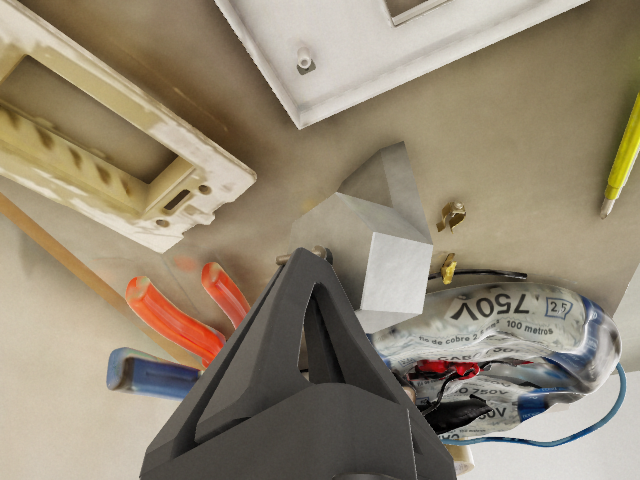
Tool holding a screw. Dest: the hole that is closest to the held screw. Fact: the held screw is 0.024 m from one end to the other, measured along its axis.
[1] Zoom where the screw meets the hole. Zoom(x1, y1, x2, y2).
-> zoom(250, 200, 370, 320)
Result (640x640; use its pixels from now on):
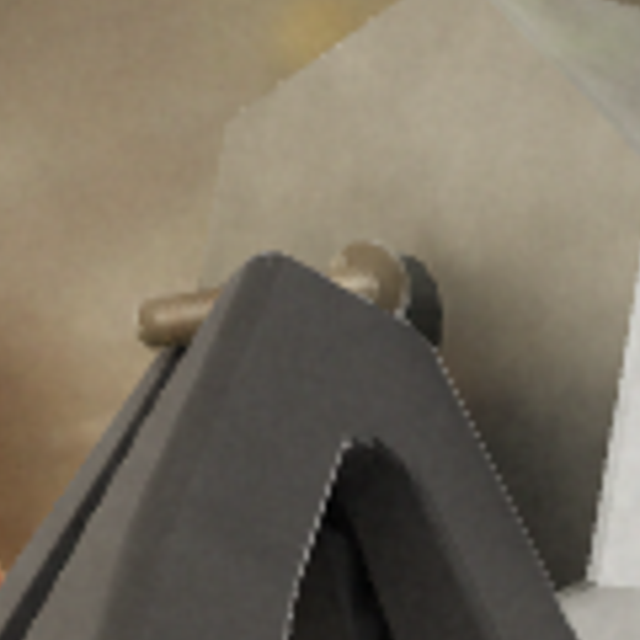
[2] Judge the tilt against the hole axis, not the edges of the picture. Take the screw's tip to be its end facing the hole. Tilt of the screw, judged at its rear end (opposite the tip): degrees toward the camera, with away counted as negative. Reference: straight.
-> 13°
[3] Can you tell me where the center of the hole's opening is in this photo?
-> (389,328)
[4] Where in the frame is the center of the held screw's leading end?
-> (379,284)
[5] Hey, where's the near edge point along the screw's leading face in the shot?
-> (417,288)
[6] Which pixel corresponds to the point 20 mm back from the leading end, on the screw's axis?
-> (188,318)
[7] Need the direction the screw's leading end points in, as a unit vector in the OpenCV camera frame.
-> [0.60, -0.08, 0.79]
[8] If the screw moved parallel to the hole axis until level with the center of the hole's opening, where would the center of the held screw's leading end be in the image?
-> (394,287)
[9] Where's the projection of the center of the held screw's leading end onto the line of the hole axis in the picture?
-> (375,326)
